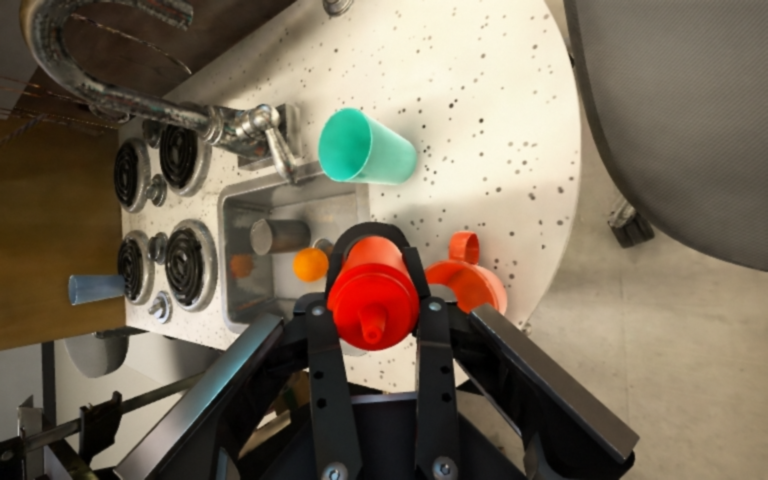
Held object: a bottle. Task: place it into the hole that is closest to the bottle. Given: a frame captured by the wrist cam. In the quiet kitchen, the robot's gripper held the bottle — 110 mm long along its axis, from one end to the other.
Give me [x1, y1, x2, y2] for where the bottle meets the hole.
[300, 210, 450, 360]
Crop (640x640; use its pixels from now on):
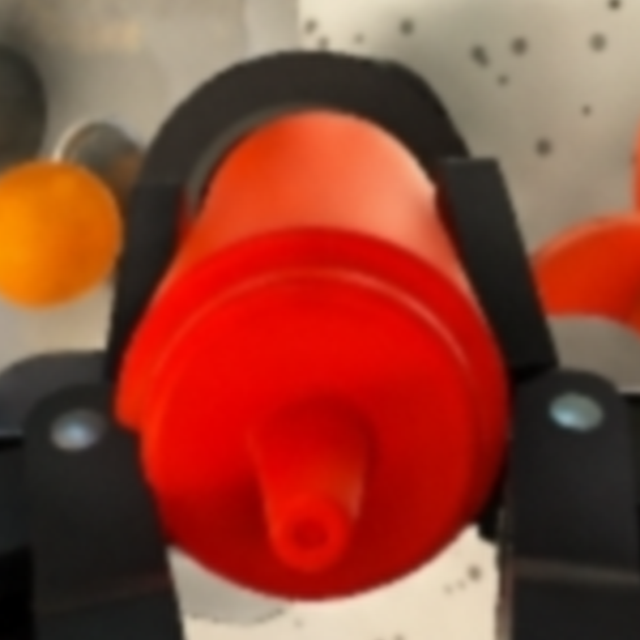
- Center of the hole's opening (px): [309, 228]
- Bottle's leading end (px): [320, 223]
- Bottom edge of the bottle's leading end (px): [319, 335]
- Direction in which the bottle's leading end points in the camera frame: [-0.09, -0.15, 0.98]
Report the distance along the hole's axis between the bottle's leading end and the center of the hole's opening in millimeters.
Unclear from nearly end-on: probably 11 to 35 mm. A look from the side would help.
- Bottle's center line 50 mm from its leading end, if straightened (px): [346, 266]
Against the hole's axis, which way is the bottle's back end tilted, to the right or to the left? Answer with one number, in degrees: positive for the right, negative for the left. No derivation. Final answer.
0
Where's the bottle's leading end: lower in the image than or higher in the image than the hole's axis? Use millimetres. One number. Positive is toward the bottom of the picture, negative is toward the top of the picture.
-2.4
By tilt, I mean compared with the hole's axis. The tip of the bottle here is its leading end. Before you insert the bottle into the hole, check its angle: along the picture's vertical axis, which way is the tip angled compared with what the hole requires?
Up
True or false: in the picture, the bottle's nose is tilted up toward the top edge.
True
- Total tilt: 7 degrees
